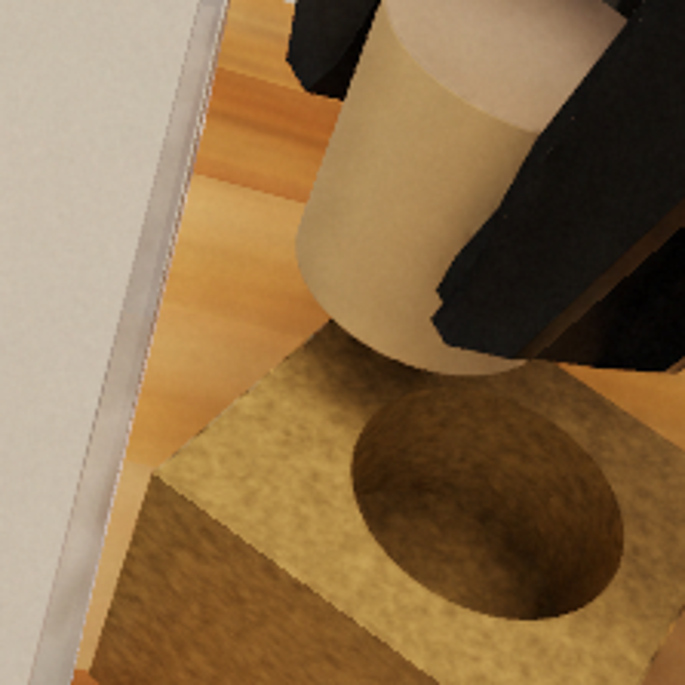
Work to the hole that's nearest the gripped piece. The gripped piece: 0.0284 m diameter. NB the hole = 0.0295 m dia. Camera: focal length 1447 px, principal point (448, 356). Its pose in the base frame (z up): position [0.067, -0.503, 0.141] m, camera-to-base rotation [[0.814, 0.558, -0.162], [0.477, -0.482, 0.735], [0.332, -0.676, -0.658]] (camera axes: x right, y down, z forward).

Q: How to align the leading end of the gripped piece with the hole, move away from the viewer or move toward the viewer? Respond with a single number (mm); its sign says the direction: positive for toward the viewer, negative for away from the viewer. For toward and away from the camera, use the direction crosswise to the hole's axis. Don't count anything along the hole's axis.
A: 13.9

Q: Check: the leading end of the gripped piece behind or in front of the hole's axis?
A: Behind

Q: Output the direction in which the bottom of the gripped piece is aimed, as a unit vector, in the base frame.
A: [0.00, -0.01, -1.00]

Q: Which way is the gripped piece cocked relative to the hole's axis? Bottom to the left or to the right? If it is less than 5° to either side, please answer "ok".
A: ok

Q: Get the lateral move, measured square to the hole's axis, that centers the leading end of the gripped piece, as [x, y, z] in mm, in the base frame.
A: [18.5, -10.5, 0.0]
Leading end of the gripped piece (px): (426, 276)
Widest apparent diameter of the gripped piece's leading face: 273 px
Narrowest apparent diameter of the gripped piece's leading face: 169 px
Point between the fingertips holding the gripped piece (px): (447, 208)
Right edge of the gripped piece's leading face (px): (548, 338)
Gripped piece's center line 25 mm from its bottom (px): (515, 83)
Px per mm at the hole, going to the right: 9.9
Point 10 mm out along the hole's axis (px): (526, 433)
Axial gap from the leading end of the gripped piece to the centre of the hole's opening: 10.6 mm
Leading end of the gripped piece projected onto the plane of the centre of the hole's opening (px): (395, 346)
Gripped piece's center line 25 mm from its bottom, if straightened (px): (513, 84)
